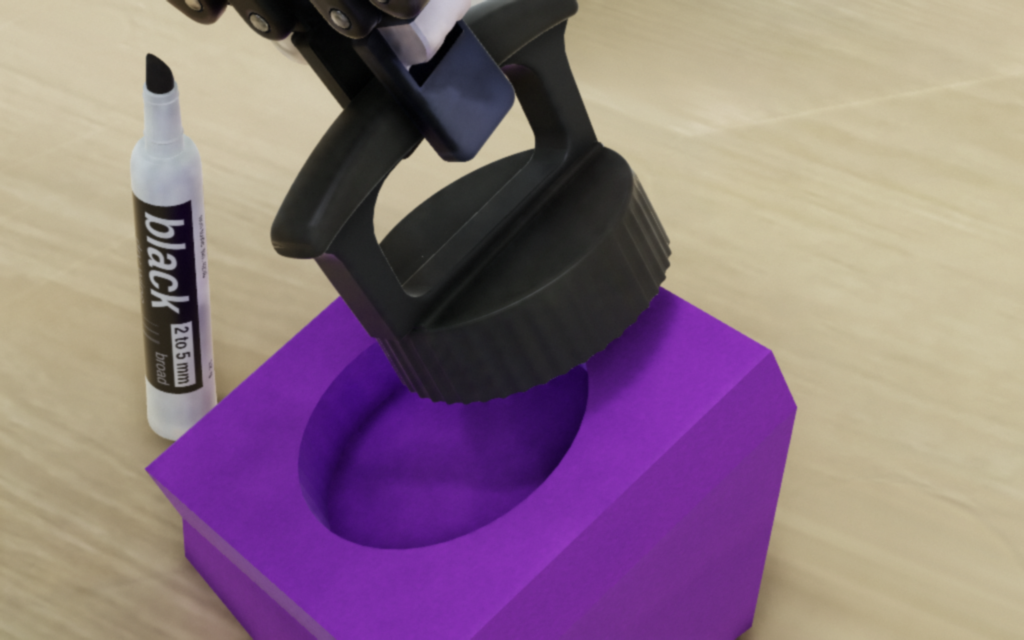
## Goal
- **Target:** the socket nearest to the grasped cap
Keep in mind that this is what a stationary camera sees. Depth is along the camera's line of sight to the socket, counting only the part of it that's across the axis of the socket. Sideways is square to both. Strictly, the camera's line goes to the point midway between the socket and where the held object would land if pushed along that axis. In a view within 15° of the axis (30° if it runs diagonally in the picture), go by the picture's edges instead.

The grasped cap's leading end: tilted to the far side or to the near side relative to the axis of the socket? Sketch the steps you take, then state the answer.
If it were straight, the grasped cap would be seen about 49° from end-on
It's seen about 61° from end-on
Its rear end leans 61 - 49 = 12° to the far side, so its leading end points to the near side
Answer: Near side
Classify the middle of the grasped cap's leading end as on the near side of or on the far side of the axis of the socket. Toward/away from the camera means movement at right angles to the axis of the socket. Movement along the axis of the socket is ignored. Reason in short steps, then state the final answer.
Leading end at [532, 304], socket at [440, 421]
Gap along the axis ≈ 9.2 mm
Pushed straight in, it lands at [546, 331]
Its miss has a component of 24.3 px to the far side
Scale that way ≈ 2.96 px/mm
Offset = 24.3 / 2.96 = 8.2 mm
Answer: Far side
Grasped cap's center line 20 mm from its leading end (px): [494, 235]
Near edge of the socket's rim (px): [494, 520]
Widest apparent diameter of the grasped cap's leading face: 303 px
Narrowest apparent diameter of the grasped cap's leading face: 146 px
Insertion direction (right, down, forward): [0.37, 0.65, 0.66]
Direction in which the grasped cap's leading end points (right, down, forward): [0.43, 0.77, 0.48]
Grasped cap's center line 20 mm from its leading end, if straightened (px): [499, 245]
